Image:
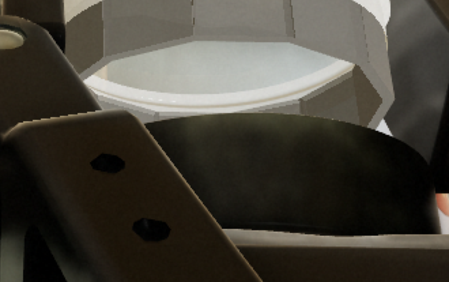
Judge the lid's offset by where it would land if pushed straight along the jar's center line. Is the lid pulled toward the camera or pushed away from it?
pushed
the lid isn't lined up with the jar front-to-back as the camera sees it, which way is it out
back, away from the camera
